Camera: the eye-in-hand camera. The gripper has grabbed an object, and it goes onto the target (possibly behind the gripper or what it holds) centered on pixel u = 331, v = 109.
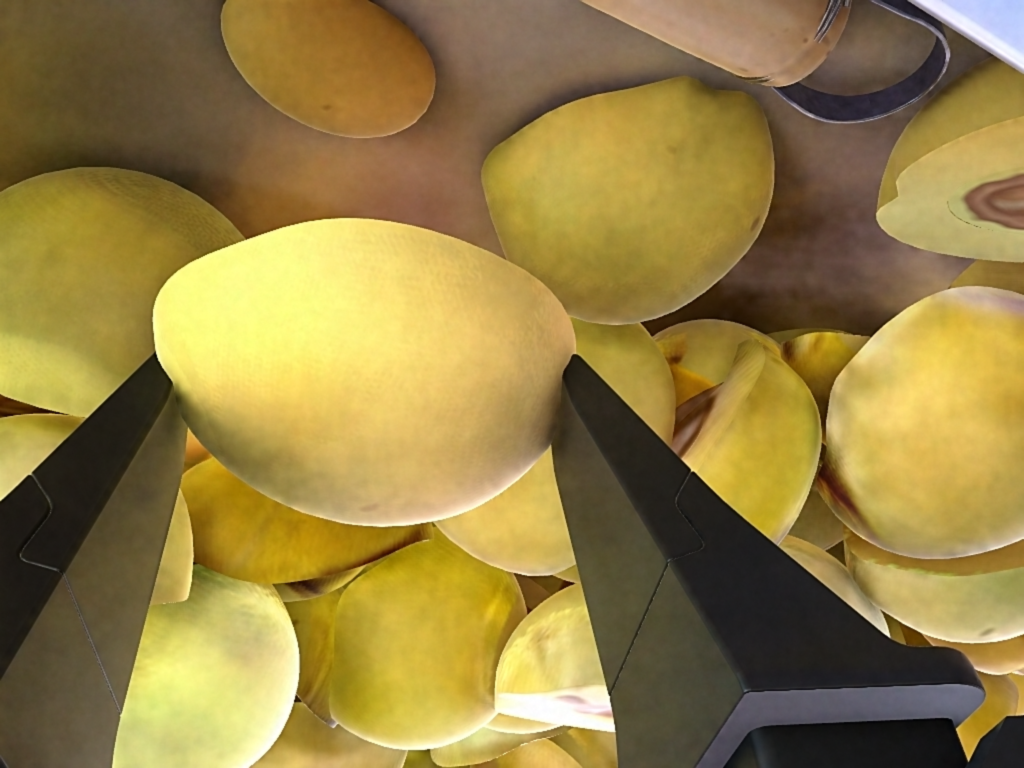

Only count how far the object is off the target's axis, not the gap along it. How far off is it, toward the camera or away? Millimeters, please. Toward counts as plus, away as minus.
-6.7 mm
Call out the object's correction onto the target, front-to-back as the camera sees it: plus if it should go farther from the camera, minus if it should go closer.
-6.7 mm
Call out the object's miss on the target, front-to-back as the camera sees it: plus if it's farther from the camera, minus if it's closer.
+6.7 mm
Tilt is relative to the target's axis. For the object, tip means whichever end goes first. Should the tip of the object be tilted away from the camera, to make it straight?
No
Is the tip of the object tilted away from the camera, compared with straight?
Yes
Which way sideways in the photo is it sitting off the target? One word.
right
